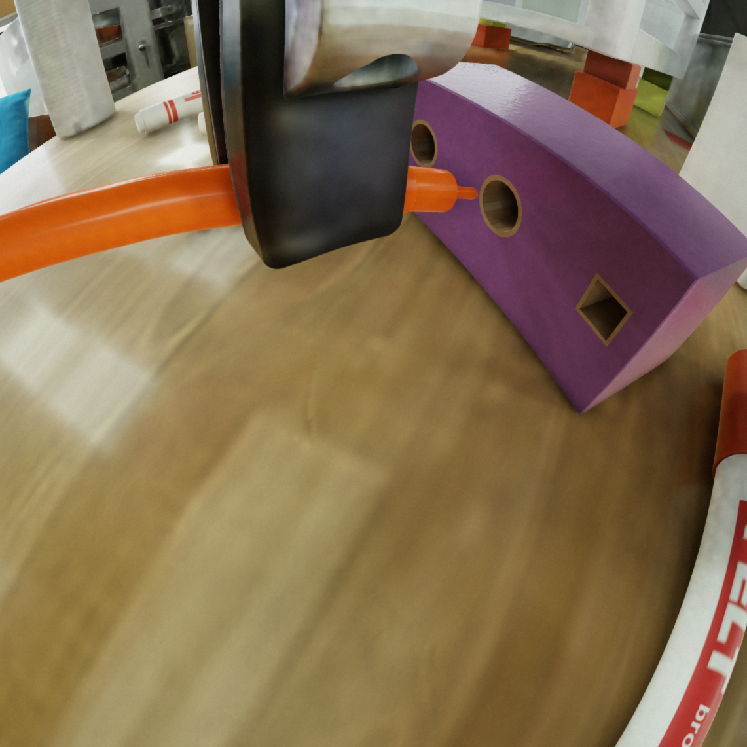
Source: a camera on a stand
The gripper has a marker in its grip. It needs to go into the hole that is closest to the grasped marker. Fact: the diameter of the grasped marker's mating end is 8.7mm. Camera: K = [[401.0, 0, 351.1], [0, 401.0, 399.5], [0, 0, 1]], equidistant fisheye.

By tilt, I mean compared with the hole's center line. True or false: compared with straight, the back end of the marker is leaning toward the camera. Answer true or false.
true

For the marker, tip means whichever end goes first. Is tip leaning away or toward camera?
away

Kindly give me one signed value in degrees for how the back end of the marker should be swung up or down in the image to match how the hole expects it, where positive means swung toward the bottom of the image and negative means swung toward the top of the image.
+9°

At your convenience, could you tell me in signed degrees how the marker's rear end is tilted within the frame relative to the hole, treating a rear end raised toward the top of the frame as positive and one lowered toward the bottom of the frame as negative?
+9°

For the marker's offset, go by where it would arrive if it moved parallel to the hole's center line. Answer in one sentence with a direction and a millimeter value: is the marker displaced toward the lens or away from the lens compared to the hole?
It is displaced 3 mm away from the lens.

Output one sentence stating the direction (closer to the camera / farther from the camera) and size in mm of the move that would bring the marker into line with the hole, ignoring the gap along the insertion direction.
Move it 3 mm closer to the camera.

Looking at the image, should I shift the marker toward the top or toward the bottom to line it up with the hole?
Shift it toward the bottom of the image.

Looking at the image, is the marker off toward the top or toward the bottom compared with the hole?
It's off toward the top of the image.
